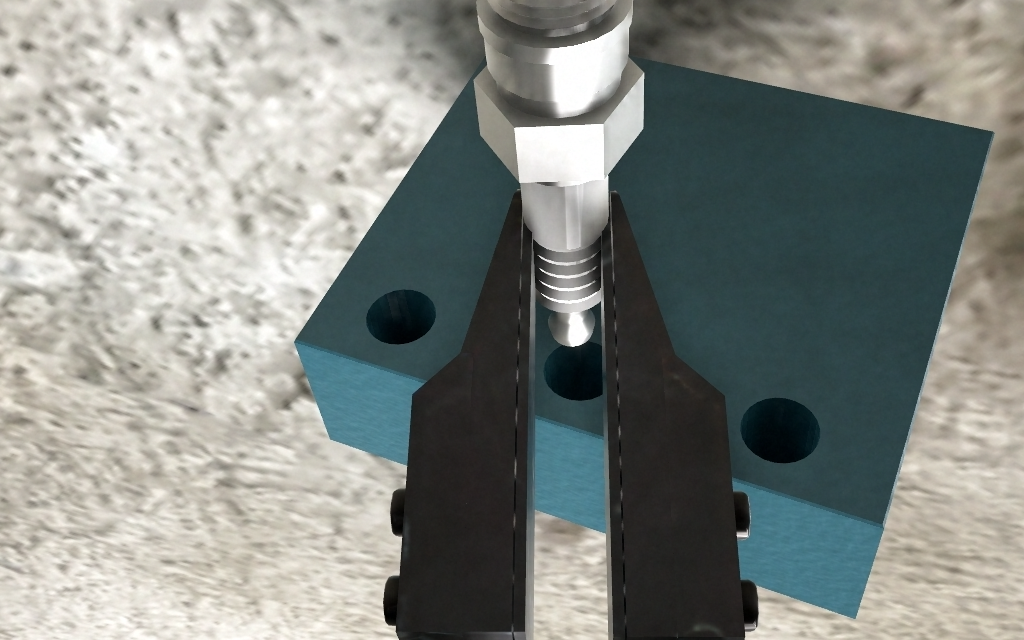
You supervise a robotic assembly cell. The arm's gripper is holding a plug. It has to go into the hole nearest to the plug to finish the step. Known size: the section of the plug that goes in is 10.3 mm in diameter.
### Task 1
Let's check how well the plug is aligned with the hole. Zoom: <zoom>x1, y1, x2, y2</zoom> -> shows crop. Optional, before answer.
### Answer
<zoom>330, 110, 730, 510</zoom>
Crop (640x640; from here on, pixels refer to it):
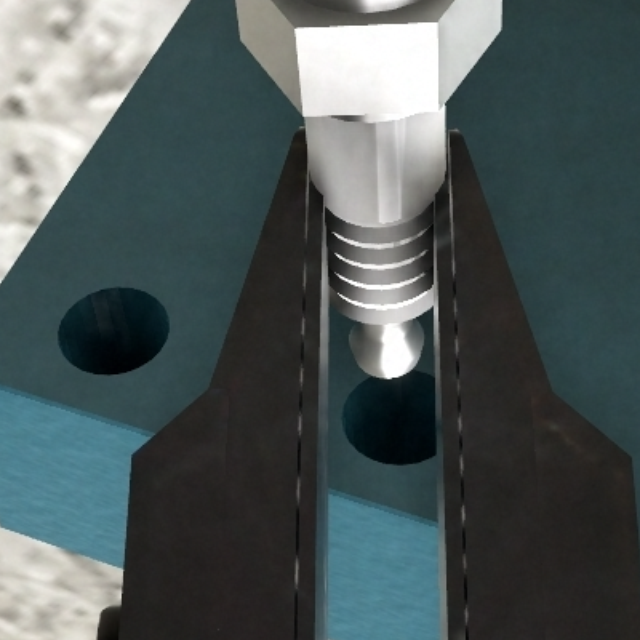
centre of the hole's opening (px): (400, 416)
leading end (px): (387, 352)
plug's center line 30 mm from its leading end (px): (373, 96)
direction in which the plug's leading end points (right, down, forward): [0.07, 0.63, 0.77]
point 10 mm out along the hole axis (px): (396, 349)
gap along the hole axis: 15.7 mm
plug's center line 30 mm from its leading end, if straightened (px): (368, 99)
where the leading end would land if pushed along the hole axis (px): (395, 458)

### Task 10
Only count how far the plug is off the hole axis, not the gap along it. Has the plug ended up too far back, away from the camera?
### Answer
No

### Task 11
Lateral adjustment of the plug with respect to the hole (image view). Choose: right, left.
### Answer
Right

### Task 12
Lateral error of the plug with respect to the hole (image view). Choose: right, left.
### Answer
Left
